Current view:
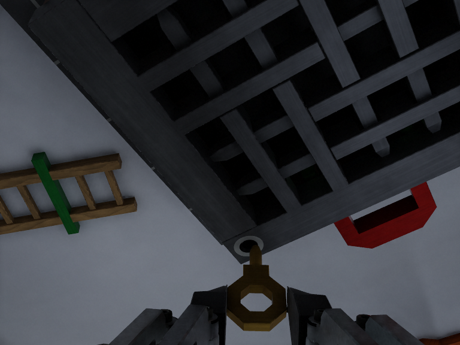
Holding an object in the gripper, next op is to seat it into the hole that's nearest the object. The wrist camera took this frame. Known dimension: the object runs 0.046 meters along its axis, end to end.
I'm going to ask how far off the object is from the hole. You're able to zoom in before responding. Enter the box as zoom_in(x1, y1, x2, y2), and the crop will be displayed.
zoom_in(200, 220, 300, 320)
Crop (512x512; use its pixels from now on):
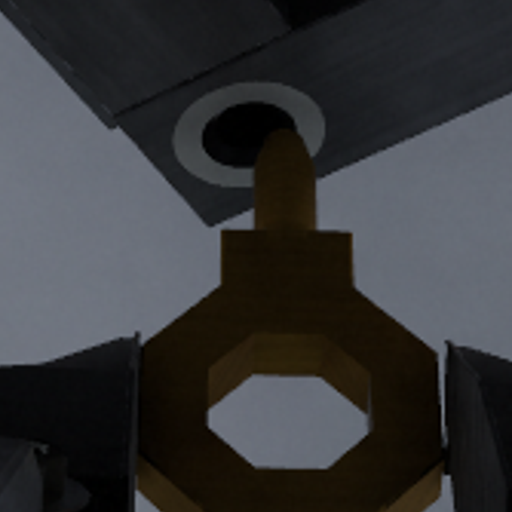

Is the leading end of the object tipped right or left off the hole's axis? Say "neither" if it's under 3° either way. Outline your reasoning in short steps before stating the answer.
Leading end at (283,140)
30 mm back along its center line: (287,396)
If it were straight, that would be at (329,395)
The difference has a component of 40.9 px left
At about 11.46 px/mm, that's 40.9 / 11.46 = 3.6 mm
Its back end leans asin(3.6 / 30) = 7° that way, so its leading end points right
=> Right

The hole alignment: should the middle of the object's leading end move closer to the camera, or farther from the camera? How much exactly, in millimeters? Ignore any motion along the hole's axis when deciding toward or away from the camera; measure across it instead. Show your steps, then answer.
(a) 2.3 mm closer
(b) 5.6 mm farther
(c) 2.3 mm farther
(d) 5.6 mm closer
Leading end at (283,140), hole at (249,135)
Gap along the axis ≈ 3.4 mm
Pushed straight in, it lands at (279,113)
Its miss has a component of 15.9 px closer to the camera
Scale that way ≈ 6.97 px/mm
Offset = 15.9 / 6.97 = 2.3 mm
=> c
